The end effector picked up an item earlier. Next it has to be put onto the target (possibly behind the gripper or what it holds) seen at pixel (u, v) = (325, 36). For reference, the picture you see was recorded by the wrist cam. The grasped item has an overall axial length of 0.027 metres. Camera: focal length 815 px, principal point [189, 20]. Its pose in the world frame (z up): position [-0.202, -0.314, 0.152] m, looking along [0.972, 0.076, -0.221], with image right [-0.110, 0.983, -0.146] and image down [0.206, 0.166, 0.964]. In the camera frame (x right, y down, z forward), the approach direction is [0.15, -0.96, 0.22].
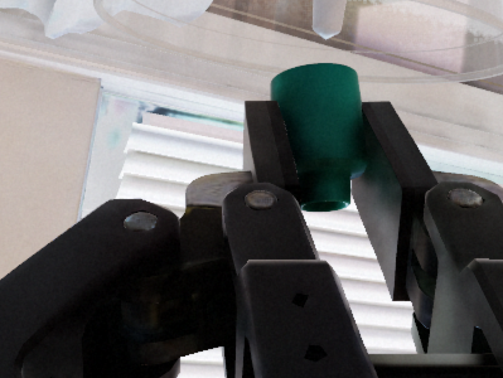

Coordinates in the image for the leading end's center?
[313, 77]
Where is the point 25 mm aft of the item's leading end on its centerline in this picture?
[322, 195]
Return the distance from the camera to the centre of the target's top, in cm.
17.5 cm
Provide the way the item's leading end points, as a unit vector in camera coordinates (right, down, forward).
[-0.01, -0.89, 0.45]
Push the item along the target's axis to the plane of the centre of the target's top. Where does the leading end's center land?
[317, 36]
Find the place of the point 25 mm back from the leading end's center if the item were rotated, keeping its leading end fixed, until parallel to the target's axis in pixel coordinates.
[299, 198]
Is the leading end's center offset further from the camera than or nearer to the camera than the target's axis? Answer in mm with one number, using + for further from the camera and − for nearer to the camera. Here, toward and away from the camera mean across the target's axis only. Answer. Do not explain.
0.2
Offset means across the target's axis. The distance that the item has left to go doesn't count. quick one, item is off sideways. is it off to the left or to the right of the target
to the left
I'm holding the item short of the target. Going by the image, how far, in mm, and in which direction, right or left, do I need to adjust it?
1.6 mm, right
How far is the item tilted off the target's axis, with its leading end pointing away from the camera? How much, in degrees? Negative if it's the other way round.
13
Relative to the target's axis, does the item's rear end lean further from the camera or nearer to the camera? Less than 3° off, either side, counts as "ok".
nearer
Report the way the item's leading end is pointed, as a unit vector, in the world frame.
[0.26, -0.12, -0.96]
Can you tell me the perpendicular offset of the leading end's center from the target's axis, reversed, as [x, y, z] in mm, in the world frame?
[-0.6, 1.5, 0.0]
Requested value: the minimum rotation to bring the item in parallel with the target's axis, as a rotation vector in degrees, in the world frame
[7, 15, 0]
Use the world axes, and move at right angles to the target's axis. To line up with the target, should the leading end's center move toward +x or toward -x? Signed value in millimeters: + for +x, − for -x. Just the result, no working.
-0.6
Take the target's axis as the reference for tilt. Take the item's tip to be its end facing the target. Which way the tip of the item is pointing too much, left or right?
It points too much to the left.
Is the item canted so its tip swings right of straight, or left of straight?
Left
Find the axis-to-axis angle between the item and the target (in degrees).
17°
